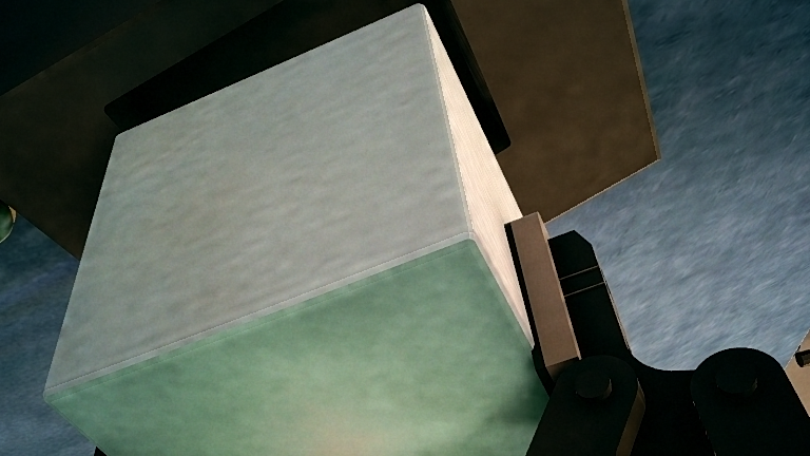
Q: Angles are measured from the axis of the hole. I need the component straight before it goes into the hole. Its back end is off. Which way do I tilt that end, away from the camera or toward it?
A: Away from the camera.
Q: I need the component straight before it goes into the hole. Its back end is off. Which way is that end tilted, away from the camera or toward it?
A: Toward the camera.
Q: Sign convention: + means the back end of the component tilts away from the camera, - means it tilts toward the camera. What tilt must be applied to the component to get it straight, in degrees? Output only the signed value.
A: +13
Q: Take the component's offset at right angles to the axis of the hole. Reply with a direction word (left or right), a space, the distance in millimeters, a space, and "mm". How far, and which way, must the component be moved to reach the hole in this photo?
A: right 4.9 mm
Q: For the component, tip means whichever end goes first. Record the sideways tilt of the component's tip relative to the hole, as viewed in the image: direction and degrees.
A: Right, 14°
